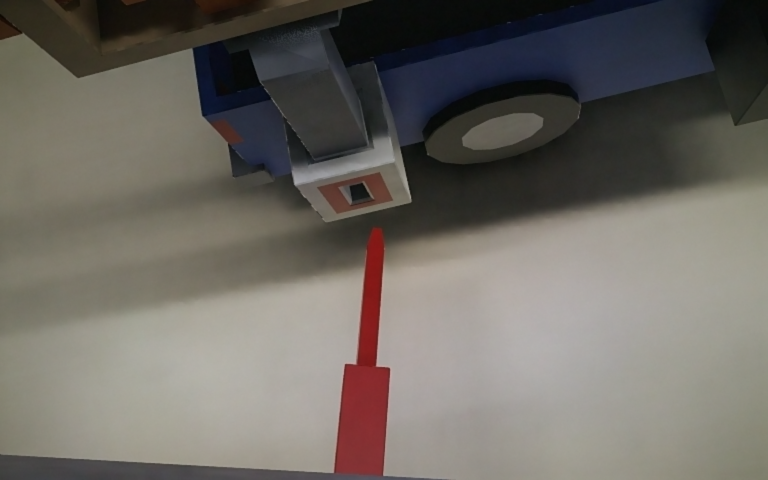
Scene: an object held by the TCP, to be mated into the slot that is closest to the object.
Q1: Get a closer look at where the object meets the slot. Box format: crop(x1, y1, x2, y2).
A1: crop(280, 100, 530, 350)
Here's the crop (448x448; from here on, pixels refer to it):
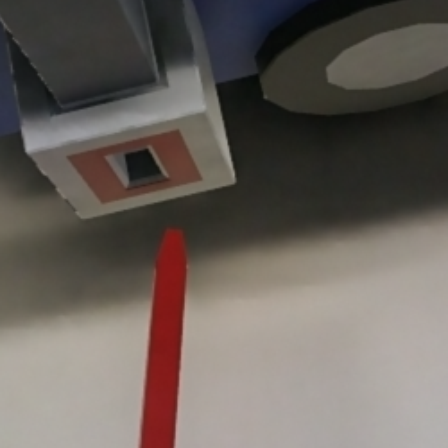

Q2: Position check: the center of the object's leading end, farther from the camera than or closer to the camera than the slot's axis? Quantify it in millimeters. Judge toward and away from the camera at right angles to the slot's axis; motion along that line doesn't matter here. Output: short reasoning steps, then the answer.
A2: Leading end at (172,239), slot at (137,167)
Gap along the axis ≈ 8.1 mm
Pushed straight in, it lands at (161,181)
Its miss has a component of 17.8 px farther from the camera
Scale that way ≈ 2.41 px/mm
Offset = 17.8 / 2.41 = 7.4 mm
Answer: farther, 7.4 mm

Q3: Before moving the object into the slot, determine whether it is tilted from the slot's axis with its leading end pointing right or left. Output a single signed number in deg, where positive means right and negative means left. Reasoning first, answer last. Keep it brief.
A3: Leading end at (172,239)
20 mm back along its center line: (160,380)
If it were straight, that would be at (202,388)
The difference has a component of 38.6 px left
At about 7.99 px/mm, that's 38.6 / 7.99 = 4.8 mm
Its rear end leans asin(4.8 / 20) = 14° that way, so its leading end points right
Answer: 14

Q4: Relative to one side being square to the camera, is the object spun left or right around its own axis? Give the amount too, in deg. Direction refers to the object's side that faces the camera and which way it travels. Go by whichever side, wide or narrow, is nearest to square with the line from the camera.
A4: right, 2 degrees

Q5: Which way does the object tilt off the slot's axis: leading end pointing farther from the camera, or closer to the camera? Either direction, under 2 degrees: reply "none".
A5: farther

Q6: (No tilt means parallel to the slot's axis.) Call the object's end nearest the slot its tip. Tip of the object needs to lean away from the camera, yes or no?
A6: No

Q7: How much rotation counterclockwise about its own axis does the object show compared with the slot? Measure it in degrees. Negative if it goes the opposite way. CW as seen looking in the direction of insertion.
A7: -14

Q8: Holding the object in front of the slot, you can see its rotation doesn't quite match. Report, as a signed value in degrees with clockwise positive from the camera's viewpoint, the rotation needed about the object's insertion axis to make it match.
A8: -14 degrees

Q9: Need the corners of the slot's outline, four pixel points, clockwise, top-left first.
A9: (108,156), (148,147), (164,178), (128,186)
